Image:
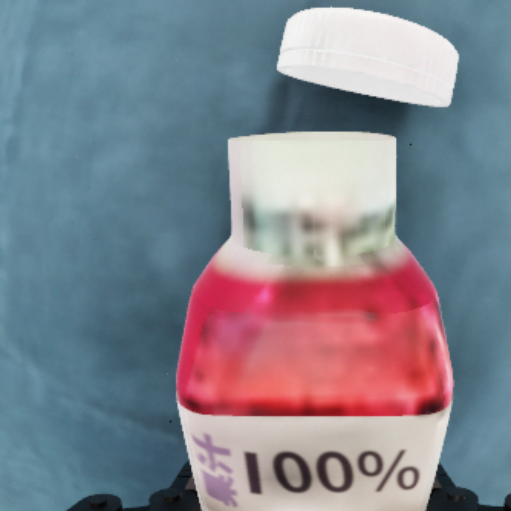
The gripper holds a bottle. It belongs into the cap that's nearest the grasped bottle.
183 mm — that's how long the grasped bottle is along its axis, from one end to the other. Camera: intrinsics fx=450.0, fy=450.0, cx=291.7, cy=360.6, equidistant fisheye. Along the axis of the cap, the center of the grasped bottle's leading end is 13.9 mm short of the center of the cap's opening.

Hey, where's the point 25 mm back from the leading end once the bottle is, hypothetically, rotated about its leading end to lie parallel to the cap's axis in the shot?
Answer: [289, 249]
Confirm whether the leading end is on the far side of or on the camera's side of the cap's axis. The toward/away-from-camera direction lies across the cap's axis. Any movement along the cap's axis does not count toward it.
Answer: camera's side
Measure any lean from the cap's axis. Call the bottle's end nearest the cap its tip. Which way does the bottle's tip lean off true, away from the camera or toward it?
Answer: Toward
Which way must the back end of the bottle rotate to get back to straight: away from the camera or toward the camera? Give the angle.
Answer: Toward the camera, 4°
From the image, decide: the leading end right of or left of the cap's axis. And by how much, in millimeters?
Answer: 8.6 mm left
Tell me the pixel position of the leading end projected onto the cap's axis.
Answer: [351, 141]
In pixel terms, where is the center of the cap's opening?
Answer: [363, 84]
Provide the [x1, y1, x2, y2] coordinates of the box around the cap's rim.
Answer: [287, 65, 440, 104]
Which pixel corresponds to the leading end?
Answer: [311, 133]
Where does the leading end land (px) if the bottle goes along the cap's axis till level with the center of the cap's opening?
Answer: [325, 68]
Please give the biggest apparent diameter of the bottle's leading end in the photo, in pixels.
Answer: 168
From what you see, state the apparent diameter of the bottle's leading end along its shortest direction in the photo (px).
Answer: 12
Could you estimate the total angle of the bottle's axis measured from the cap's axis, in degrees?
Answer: 12
